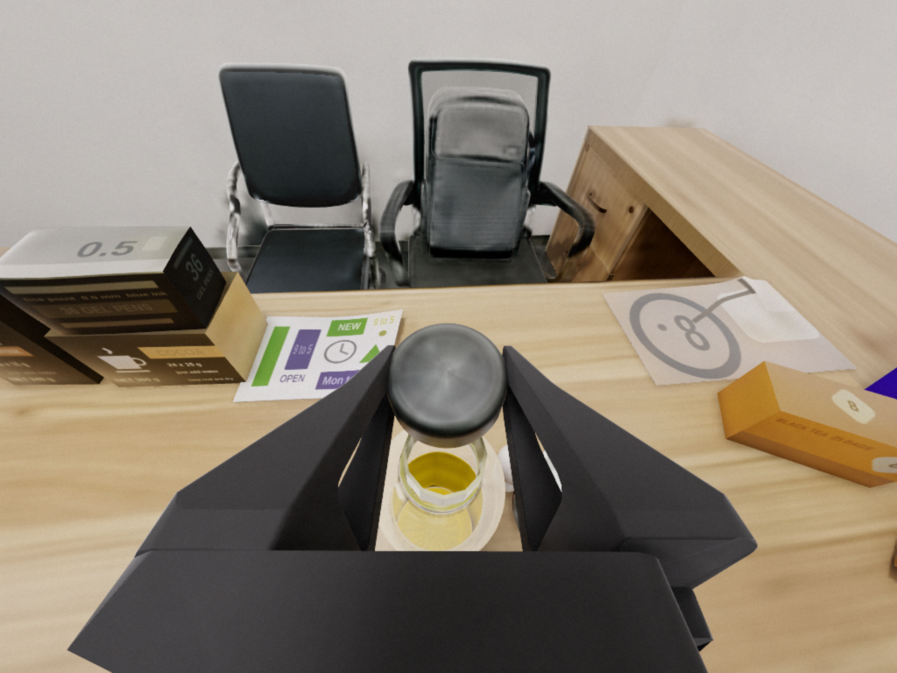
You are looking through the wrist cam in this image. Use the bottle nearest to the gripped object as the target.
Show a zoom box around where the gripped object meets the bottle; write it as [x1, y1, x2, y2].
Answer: [270, 270, 550, 550]
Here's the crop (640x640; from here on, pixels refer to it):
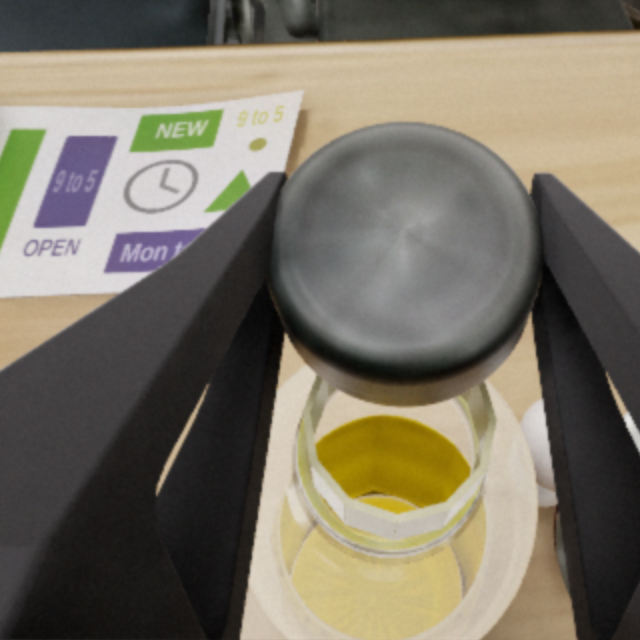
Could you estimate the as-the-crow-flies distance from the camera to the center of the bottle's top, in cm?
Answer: 14.3 cm
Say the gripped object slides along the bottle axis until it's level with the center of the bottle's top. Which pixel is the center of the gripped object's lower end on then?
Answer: [396, 350]
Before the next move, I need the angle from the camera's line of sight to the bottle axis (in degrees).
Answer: 19.1
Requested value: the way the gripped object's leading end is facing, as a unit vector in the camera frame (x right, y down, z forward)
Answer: [0.01, 0.52, 0.85]
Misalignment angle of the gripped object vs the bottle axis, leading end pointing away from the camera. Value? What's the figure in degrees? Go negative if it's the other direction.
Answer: 7.8
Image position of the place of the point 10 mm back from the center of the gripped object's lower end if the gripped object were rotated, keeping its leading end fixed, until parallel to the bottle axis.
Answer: [408, 244]
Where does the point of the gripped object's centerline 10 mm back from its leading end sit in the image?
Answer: [404, 252]
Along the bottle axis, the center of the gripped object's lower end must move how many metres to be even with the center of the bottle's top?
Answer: 0.029 m
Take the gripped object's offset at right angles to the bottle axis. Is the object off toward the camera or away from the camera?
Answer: away from the camera
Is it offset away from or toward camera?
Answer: Away
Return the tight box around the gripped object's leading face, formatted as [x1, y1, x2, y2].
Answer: [277, 167, 531, 408]
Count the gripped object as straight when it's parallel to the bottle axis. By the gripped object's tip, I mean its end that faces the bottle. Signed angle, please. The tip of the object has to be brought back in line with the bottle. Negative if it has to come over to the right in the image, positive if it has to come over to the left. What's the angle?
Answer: 2.7°
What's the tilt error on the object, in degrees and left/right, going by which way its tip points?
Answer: 2.7° right
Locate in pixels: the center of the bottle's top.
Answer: [399, 416]
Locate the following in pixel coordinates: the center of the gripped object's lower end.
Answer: [404, 276]
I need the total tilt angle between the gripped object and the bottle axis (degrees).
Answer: 8.2
